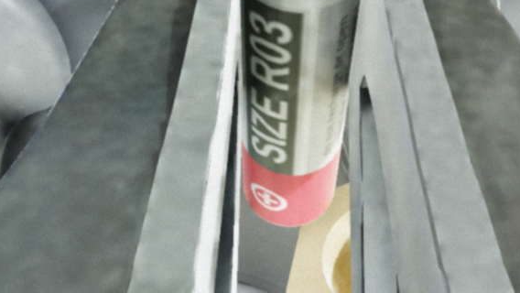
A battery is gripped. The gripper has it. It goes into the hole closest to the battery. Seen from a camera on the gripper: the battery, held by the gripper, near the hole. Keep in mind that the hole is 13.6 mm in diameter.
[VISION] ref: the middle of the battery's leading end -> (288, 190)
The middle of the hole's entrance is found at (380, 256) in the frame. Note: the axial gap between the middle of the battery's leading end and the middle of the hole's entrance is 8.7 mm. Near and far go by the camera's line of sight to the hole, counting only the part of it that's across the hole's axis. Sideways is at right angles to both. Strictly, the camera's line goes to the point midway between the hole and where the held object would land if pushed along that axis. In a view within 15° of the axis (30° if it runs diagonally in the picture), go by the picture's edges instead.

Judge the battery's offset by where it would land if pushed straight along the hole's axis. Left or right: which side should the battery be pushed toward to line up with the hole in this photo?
right

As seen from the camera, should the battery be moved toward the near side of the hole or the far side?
near

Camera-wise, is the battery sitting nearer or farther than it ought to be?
farther

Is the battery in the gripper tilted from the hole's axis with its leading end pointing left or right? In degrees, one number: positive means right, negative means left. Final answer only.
-14
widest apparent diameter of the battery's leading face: 88 px
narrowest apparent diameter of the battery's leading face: 79 px
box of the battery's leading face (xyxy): [244, 151, 332, 231]
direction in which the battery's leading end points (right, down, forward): [0.02, 0.59, 0.81]
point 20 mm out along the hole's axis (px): (347, 181)
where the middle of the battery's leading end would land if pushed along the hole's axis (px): (306, 221)
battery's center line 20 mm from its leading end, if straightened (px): (237, 102)
